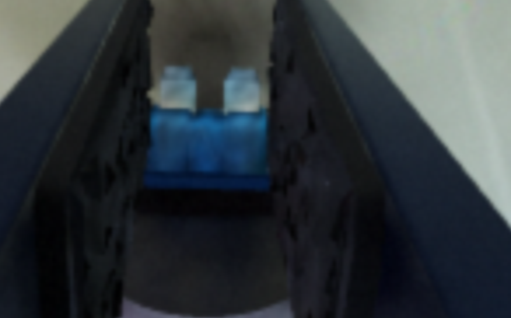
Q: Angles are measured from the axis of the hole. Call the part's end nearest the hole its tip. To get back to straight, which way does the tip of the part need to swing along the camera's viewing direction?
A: Away from the camera
